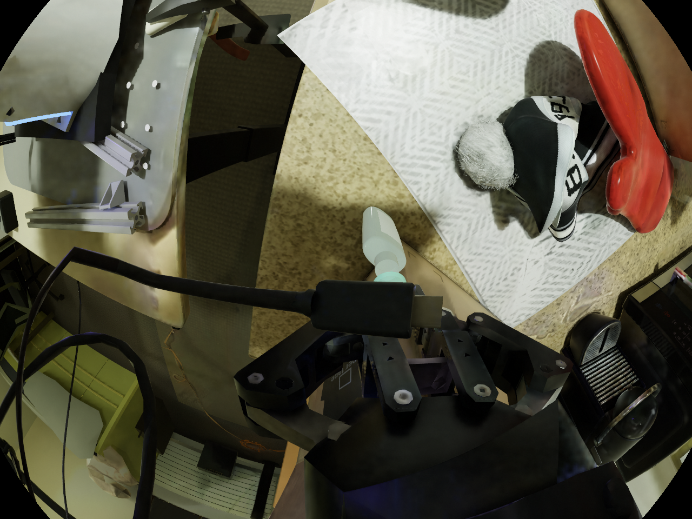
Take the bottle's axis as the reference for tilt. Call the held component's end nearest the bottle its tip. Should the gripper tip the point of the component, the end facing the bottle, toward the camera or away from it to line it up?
Away from it
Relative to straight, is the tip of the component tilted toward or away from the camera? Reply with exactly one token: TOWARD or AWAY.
TOWARD
